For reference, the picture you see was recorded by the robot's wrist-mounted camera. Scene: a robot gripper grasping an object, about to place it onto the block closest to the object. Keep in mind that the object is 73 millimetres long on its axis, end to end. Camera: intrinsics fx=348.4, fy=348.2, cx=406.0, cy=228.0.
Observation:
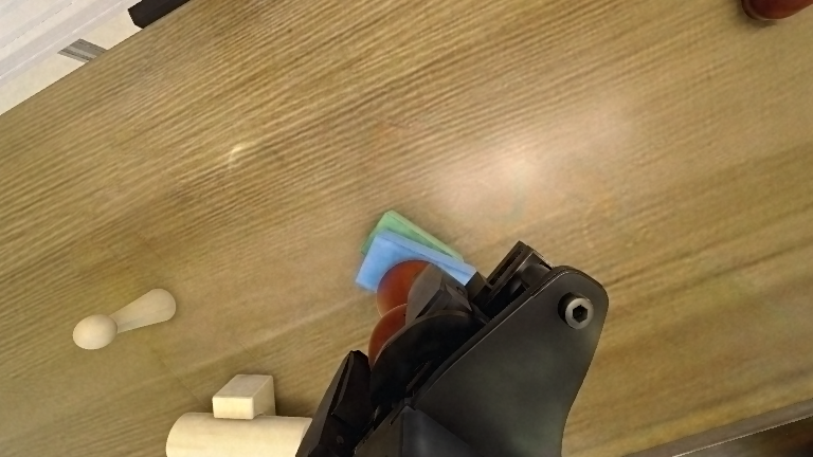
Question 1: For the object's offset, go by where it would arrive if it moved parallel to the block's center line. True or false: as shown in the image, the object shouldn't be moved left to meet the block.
False

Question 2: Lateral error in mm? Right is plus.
1.7 mm

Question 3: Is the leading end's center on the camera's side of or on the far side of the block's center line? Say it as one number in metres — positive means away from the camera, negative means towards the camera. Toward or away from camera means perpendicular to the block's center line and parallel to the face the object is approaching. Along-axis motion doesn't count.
0.0062

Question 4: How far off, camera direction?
6.2 mm too far from the camera.
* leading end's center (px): (415, 297)
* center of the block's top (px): (416, 281)
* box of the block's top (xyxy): [352, 233, 481, 329]
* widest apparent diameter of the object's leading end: 79 px
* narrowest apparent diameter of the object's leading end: 76 px
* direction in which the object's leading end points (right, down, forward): [0.03, -0.12, 0.99]
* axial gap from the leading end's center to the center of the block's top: 0.0061 m
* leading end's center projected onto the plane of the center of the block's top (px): (416, 294)
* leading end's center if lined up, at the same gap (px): (415, 285)
